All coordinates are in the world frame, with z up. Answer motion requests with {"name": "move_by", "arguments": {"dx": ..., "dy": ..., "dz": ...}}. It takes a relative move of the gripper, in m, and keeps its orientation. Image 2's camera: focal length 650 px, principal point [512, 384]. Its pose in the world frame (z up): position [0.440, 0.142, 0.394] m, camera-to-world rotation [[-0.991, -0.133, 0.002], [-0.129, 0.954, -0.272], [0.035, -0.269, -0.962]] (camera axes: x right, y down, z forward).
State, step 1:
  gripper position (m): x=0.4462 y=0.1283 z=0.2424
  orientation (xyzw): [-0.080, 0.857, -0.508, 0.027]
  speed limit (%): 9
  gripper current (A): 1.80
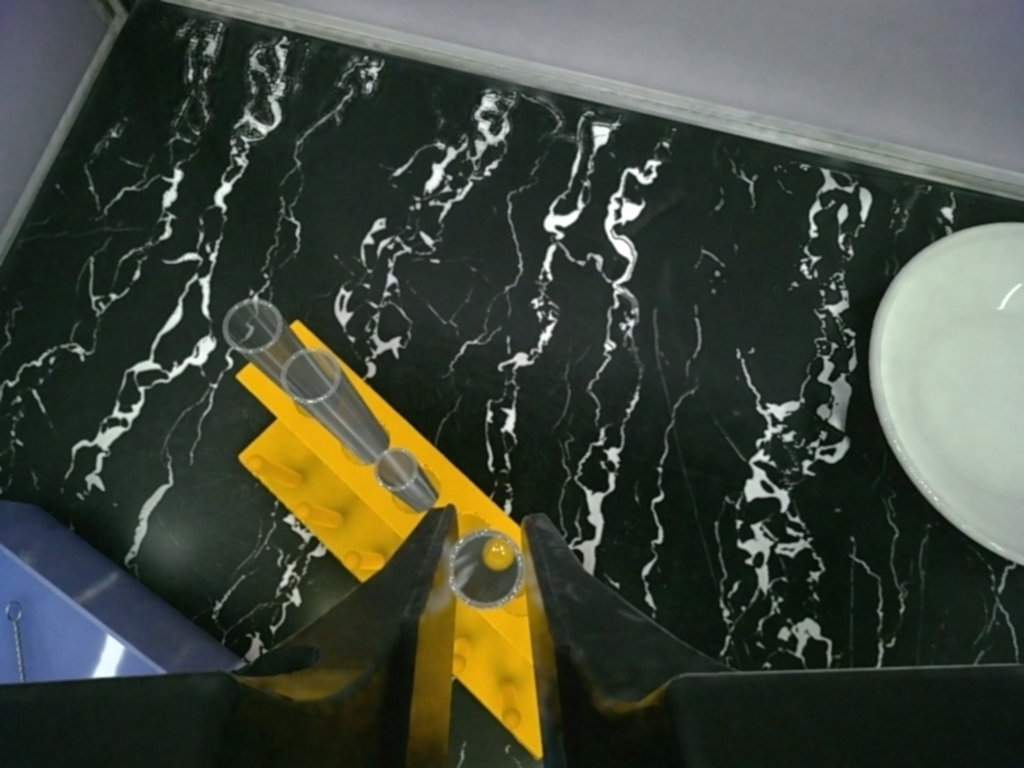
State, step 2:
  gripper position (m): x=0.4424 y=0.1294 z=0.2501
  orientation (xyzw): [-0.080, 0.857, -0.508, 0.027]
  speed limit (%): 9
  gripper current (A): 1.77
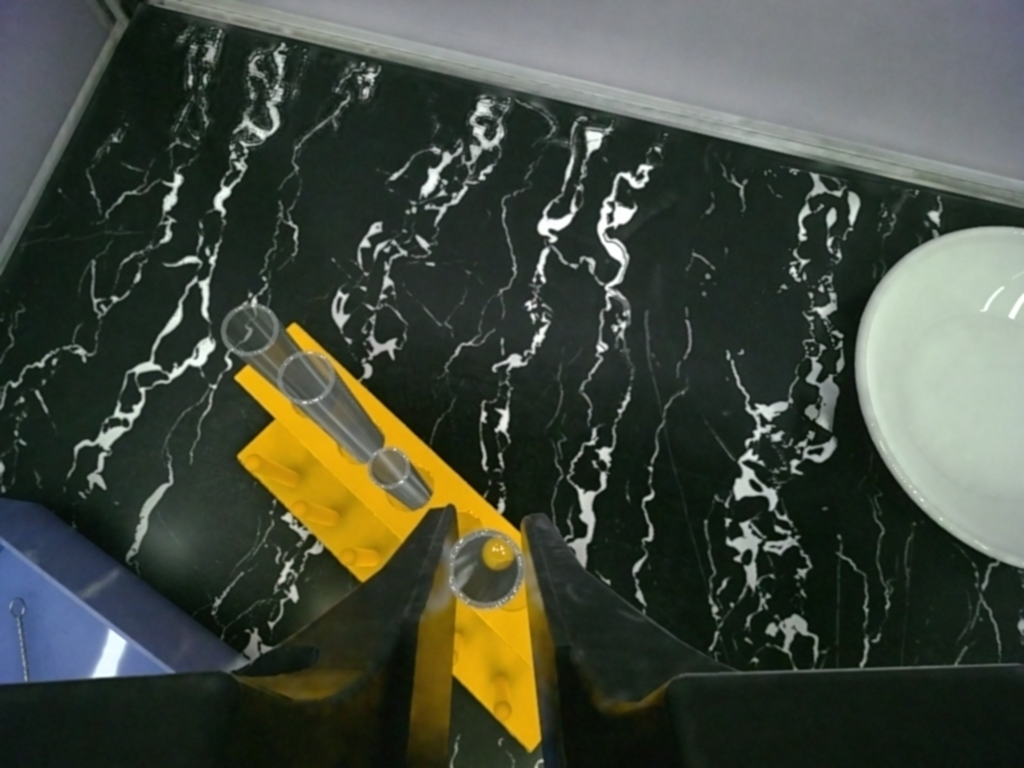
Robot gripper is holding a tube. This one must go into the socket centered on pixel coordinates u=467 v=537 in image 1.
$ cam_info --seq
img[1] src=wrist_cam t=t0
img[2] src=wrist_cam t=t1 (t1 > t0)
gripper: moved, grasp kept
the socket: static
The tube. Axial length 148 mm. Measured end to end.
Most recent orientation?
[-0.080, 0.857, -0.508, 0.027]
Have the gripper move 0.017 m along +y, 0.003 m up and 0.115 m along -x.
{"name": "move_by", "arguments": {"dx": -0.1150, "dy": 0.0170, "dz": 0.0030}}
